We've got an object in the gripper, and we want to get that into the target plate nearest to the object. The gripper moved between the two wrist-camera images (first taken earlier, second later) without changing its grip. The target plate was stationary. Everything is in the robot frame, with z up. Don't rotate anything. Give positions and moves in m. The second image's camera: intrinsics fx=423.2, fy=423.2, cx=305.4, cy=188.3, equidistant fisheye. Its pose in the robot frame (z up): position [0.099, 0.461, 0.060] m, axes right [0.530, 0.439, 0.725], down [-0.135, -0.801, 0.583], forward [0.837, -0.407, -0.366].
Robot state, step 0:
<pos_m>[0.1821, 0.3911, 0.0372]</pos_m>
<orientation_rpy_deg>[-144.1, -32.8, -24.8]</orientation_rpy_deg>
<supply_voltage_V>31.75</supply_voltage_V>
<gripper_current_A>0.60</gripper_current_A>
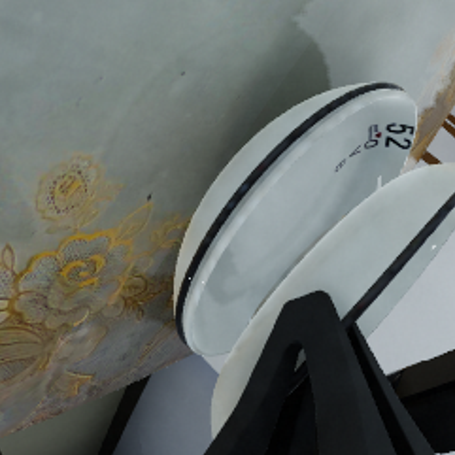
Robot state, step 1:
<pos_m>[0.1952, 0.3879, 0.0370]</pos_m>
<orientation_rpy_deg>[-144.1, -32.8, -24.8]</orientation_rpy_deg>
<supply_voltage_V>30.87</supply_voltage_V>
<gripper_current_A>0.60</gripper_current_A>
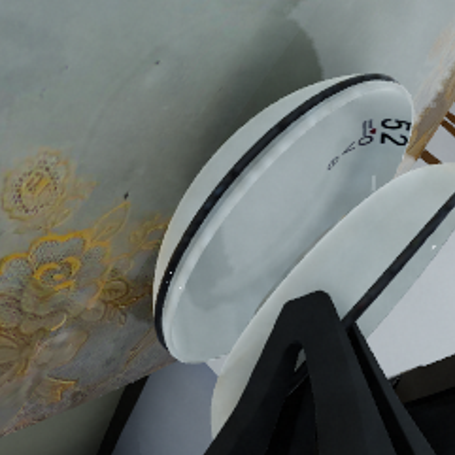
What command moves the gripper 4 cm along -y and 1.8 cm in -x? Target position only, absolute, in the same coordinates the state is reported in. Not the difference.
[0.1772, 0.3479, 0.0370]
